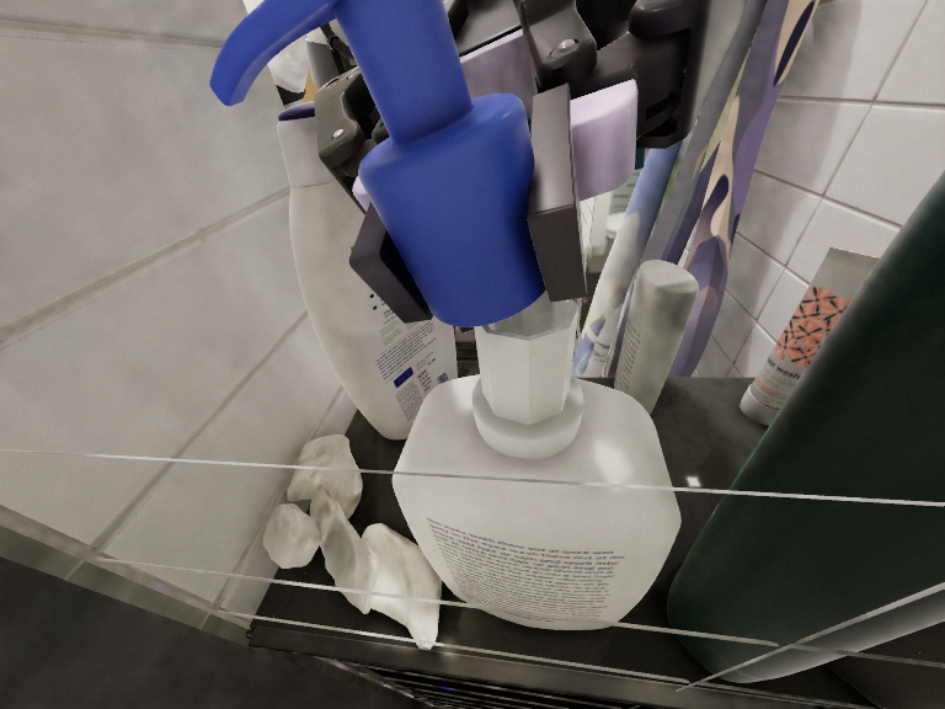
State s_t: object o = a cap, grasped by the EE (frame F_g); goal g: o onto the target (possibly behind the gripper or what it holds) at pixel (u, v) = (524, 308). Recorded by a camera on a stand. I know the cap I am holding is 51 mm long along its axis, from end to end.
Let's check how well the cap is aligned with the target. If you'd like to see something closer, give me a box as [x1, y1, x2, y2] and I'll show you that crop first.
[200, 0, 700, 500]
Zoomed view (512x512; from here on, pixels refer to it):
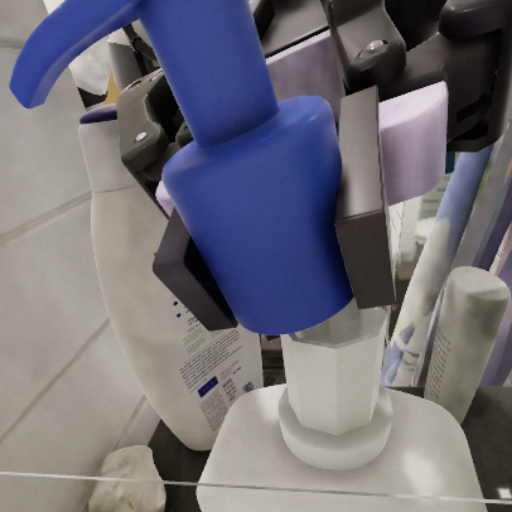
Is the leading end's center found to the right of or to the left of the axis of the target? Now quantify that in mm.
left, 8.0 mm
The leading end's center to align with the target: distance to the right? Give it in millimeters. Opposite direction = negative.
8.0
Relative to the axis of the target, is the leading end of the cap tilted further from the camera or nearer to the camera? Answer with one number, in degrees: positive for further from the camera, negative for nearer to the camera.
7
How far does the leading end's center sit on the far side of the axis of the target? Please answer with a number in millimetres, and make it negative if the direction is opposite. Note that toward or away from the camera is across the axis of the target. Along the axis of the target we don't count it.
1.2
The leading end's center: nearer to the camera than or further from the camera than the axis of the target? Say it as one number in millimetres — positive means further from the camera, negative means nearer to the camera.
1.2
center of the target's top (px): (332, 316)
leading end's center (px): (295, 288)
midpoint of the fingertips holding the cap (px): (273, 289)
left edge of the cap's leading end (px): (233, 304)
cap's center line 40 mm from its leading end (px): (213, 61)
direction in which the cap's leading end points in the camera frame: [0.33, 0.65, 0.68]
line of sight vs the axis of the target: 58°
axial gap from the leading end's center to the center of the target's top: 7.2 mm
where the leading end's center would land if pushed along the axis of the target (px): (298, 315)
